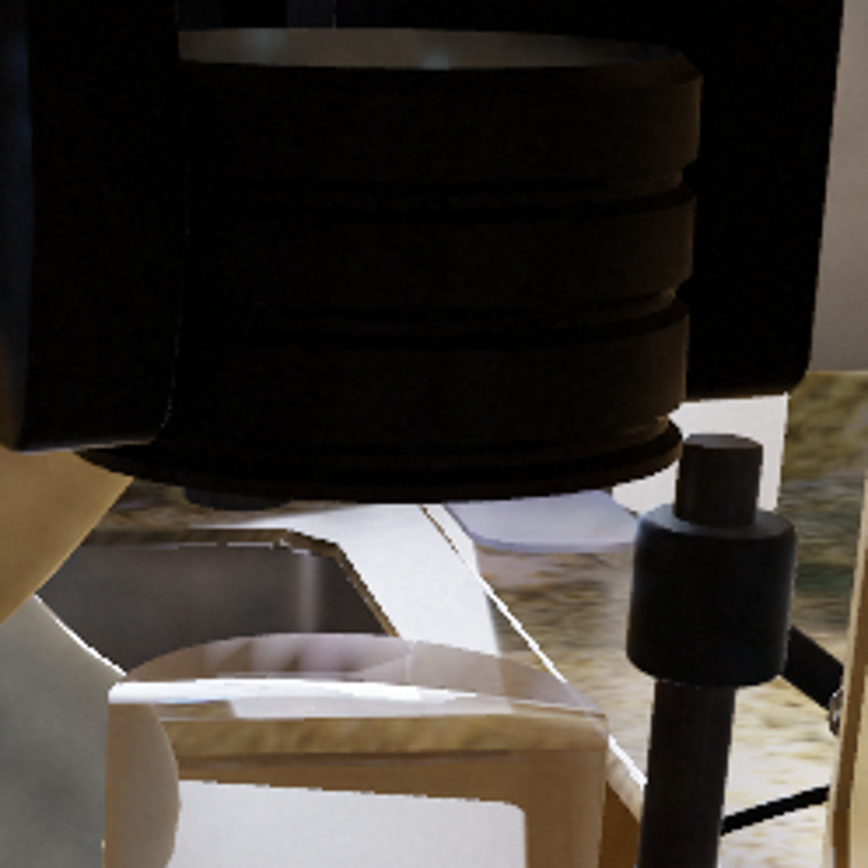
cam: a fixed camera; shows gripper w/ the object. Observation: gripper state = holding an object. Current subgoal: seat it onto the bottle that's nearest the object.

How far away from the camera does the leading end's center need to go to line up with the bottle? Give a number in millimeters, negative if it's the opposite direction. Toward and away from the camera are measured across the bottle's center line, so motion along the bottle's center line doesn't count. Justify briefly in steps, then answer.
Leading end at [371, 444], bottle at [358, 712]
Gap along the axis ≈ 13.8 mm
Pushed straight on, it lands at [355, 712]
Its miss has a component of 0.4 px nearer to the camera
Scale that way ≈ 6.67 px/mm
Offset = 0.4 / 6.67 = 0.1 mm
Answer: 0.1
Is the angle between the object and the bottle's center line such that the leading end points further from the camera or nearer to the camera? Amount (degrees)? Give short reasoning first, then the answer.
If it were straight, the object would be seen about 75° from end-on
It's seen about 79° from end-on
Its top leans 79 - 75 = 4° further from the camera, so its leading end points nearer to the camera
Answer: 4° nearer
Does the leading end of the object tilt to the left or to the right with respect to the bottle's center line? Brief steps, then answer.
Leading end at [371, 444]
10 mm back along its center line: [376, 236]
If it were straight, that would be at [383, 239]
The difference has a component of 7.5 px to the left
At about 21.11 px/mm, that's 7.5 / 21.11 = 0.4 mm
Its top leans asin(0.4 / 10) = 2° that way, so its leading end points to the right
Answer: Right
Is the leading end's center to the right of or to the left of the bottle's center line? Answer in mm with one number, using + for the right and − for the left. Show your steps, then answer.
Leading end at [371, 444], bottle at [358, 712]
Gap along the axis ≈ 13.8 mm
Pushed straight on, it lands at [355, 712]
Its miss has a component of 3.3 px to the left
Scale that way ≈ 20.06 px/mm
Offset = 3.3 / 20.06 = 0.2 mm
Answer: -0.2
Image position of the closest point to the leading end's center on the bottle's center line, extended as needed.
[374, 444]
